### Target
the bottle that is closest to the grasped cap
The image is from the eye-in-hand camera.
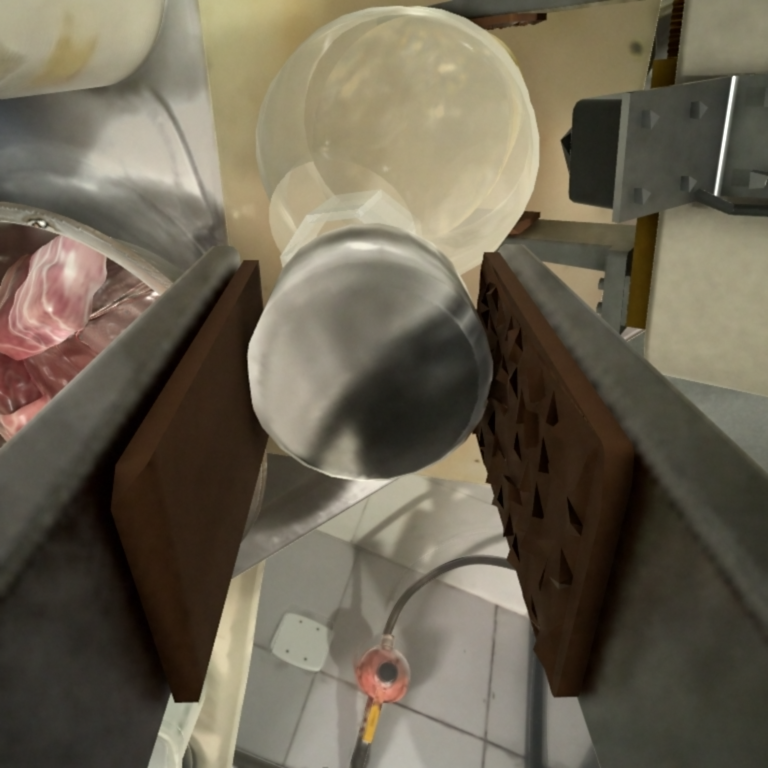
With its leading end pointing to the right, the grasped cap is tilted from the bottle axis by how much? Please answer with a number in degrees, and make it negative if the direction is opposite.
-14

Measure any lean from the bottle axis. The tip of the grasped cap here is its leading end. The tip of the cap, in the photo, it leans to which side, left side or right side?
left

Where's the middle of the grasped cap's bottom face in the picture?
[370, 325]

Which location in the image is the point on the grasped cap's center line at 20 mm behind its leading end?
[369, 389]

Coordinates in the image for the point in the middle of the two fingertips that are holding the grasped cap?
[369, 339]

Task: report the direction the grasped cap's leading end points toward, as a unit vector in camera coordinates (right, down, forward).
[-0.02, -0.47, 0.88]

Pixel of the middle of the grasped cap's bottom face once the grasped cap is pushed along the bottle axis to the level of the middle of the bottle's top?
[397, 280]

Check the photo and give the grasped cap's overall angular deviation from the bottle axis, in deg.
14°
